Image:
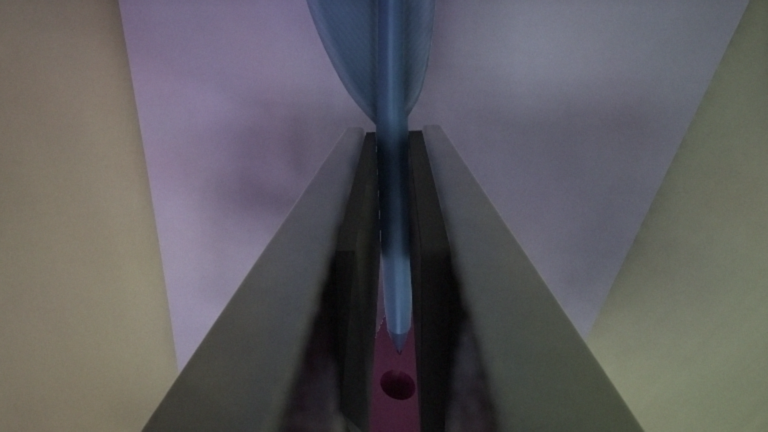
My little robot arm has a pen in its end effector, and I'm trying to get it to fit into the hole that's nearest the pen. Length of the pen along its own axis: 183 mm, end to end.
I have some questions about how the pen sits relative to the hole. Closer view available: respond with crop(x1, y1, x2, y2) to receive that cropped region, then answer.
crop(290, 210, 500, 420)
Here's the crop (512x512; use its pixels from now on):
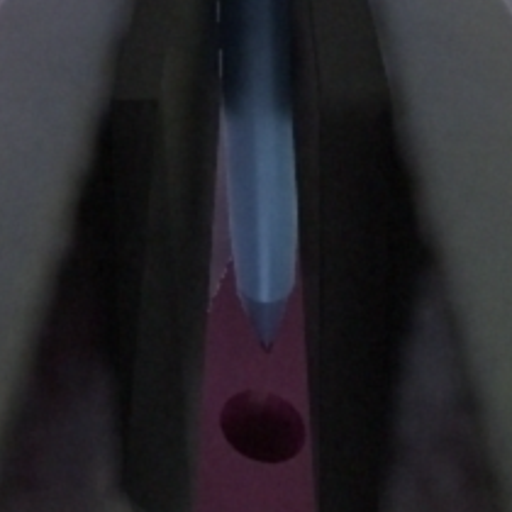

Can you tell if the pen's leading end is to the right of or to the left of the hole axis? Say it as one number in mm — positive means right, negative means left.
-2.0

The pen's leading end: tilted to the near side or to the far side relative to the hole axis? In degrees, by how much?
1° to the near side

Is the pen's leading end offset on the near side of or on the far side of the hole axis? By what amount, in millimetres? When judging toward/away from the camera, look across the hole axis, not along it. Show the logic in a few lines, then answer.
Leading end at [267, 352], hole at [263, 425]
Gap along the axis ≈ 3.4 mm
Pushed straight in, it lands at [260, 374]
Its miss has a component of 47.0 px to the far side
Scale that way ≈ 7.49 px/mm
Offset = 47.0 / 7.49 = 6.3 mm
Final answer: 6.3 mm to the far side

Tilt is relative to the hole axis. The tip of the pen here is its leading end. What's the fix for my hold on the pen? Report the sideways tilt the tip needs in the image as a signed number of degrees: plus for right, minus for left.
-16°

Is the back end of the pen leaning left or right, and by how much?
Left, 16°
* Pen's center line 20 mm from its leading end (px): [259, 193]
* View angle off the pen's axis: 48°
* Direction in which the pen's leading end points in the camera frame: [0.06, 0.91, 0.41]
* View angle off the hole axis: 41°
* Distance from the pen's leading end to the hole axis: 6.6 mm
